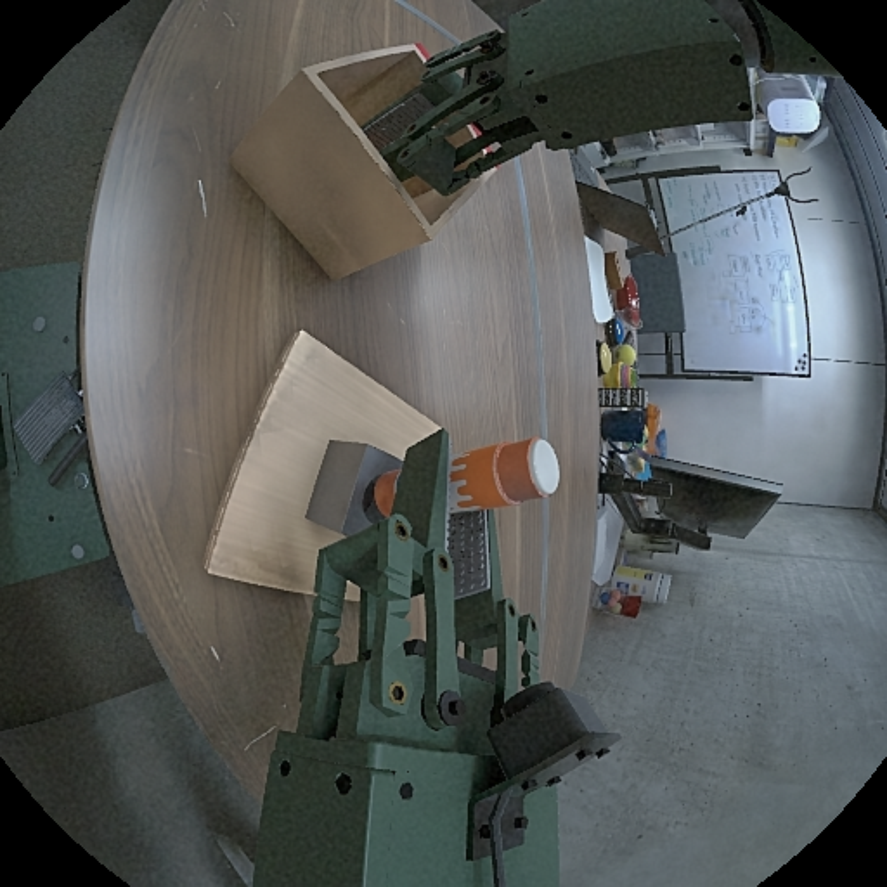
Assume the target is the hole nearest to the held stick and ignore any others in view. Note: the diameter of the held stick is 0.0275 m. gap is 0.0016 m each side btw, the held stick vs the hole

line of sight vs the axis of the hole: 42°
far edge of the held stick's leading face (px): x=411, y=499
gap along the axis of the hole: 6 mm
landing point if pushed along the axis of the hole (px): x=386, y=494
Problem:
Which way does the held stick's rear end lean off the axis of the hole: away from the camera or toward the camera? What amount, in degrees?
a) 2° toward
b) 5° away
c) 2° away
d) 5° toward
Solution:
d
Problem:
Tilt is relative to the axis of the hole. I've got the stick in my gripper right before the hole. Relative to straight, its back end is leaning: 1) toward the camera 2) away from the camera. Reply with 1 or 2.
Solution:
1
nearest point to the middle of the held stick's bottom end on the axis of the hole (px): x=390, y=501
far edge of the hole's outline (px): x=402, y=504
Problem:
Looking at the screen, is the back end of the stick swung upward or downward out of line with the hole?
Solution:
upward
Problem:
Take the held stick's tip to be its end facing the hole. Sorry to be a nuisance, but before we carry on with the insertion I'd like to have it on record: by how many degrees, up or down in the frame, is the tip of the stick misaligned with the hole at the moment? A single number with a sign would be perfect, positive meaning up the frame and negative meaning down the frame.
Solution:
-15°
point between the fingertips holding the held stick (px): x=449, y=468
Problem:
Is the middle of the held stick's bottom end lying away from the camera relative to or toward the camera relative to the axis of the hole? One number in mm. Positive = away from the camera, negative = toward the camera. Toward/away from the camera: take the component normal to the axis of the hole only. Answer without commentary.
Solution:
1
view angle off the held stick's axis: 41°
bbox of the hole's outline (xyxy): [362, 473, 403, 526]
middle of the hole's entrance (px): x=383, y=500
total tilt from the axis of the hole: 16°
